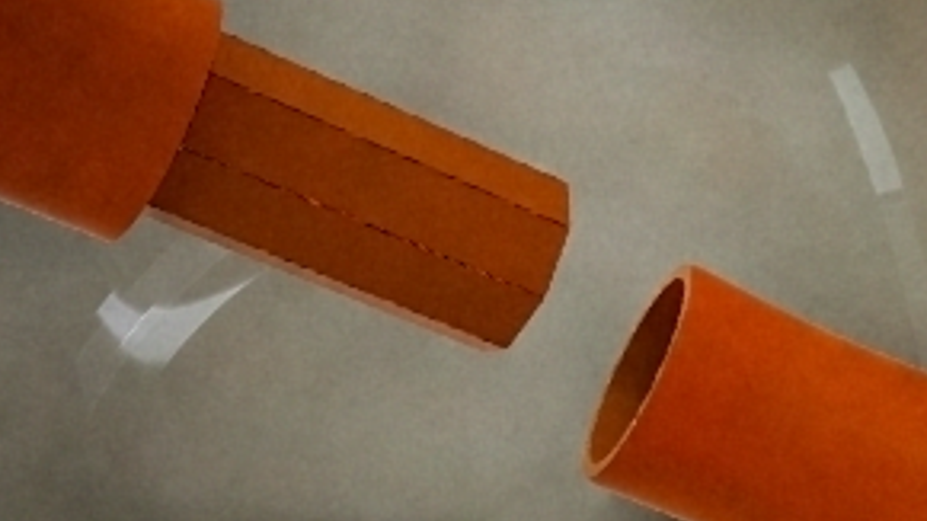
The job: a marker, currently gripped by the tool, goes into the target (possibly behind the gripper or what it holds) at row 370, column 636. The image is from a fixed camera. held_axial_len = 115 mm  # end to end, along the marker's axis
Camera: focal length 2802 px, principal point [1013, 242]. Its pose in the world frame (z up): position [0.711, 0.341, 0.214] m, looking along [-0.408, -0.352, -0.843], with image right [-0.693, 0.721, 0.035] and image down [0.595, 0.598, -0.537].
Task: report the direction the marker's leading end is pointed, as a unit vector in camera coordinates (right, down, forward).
[0.80, 0.37, 0.46]

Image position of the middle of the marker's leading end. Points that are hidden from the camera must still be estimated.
[524, 266]

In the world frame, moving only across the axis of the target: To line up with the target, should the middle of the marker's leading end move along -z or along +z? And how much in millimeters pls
-z, 4.6 mm

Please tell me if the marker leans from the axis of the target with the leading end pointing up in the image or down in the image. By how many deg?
up, 2°

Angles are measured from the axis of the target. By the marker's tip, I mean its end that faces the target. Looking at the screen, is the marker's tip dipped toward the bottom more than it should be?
No

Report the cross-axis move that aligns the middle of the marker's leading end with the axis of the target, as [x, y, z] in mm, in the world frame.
[2.0, -1.5, -4.6]

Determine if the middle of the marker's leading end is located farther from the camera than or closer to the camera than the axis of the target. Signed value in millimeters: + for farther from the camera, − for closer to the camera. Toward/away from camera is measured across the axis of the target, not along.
-4.1

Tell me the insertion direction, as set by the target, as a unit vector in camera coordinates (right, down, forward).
[0.86, 0.43, 0.29]

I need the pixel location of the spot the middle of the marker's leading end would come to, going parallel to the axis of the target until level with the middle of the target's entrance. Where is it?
[666, 333]

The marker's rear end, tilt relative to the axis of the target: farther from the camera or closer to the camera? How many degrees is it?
closer, 11°

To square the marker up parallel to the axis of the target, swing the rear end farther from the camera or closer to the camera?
farther

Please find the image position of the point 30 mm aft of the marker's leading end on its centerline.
[119, 97]

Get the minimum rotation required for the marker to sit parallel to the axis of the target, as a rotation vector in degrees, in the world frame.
[9, 1, -6]

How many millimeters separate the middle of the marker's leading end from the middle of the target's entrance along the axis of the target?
11.2 mm

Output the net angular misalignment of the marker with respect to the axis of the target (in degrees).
11°
